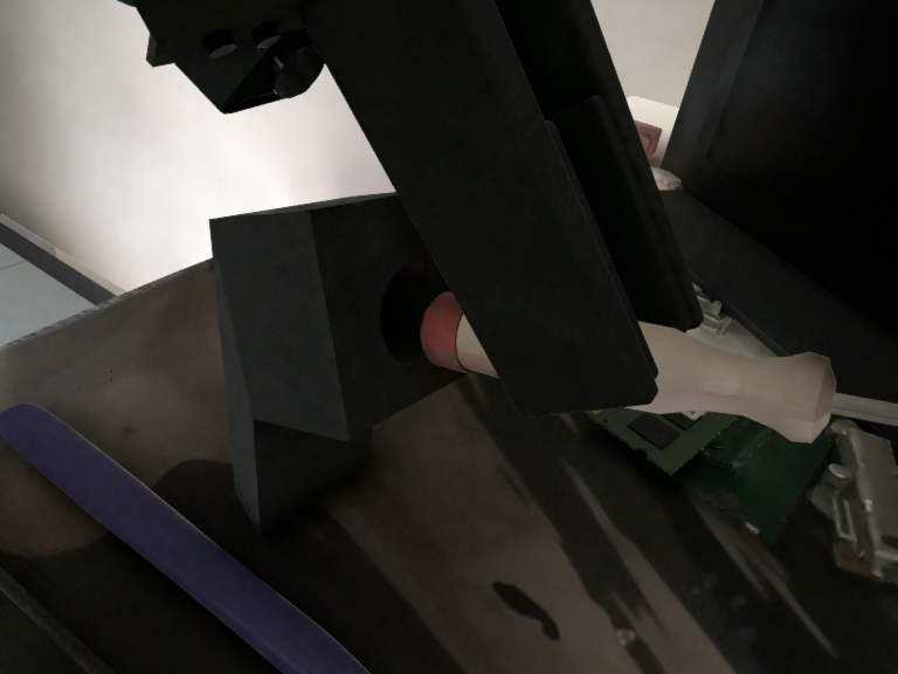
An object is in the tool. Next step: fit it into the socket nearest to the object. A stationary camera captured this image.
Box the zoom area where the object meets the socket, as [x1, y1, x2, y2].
[390, 130, 870, 610]
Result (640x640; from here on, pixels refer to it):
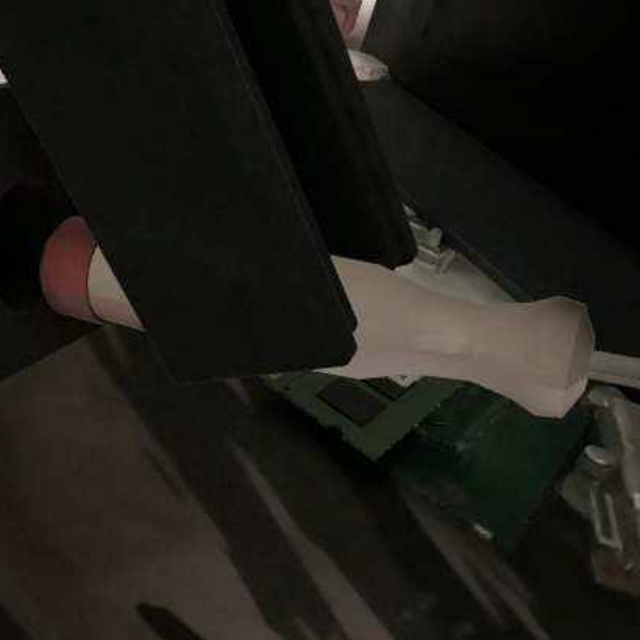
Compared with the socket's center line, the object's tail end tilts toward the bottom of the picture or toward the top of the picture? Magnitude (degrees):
Down, 5.4 degrees
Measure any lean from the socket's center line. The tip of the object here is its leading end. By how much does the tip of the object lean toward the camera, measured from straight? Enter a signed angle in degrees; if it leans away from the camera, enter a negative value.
4.4°
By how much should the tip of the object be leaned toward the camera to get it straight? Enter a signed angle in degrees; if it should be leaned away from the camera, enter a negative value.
-4.4°
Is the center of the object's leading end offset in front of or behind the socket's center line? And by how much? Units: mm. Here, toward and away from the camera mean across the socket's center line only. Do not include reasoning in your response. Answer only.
Behind, 6.3 mm
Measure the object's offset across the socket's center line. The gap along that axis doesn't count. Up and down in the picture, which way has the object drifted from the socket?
Down
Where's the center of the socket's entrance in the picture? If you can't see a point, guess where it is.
[33, 247]
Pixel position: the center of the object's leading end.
[63, 263]
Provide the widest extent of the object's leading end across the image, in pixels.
99 px
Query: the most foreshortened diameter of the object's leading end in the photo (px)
56 px
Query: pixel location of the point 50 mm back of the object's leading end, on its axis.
[408, 329]
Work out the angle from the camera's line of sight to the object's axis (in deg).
55.7 degrees
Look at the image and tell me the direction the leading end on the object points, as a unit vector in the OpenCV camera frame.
[-0.82, -0.16, 0.55]
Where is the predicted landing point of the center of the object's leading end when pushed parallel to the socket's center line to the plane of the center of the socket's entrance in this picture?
[60, 263]
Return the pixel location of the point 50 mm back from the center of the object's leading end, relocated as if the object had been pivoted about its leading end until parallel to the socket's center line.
[404, 289]
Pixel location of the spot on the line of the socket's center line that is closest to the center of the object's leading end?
[37, 247]
